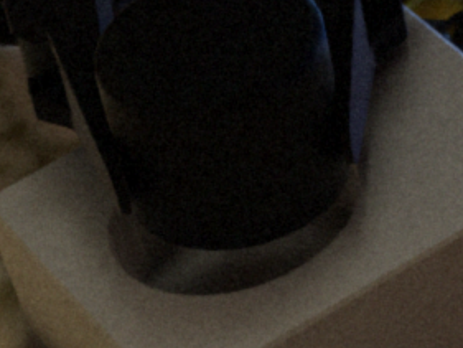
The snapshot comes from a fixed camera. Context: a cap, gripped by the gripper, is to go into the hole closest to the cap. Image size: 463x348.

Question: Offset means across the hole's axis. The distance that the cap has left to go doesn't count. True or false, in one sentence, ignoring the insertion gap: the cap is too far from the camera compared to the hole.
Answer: True, it is too far from the camera.
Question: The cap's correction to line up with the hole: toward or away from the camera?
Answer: Toward
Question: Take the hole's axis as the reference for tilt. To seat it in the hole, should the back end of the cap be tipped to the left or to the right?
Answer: left
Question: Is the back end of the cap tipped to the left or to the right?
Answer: right
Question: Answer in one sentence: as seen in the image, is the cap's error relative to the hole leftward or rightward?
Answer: Its error is rightward.
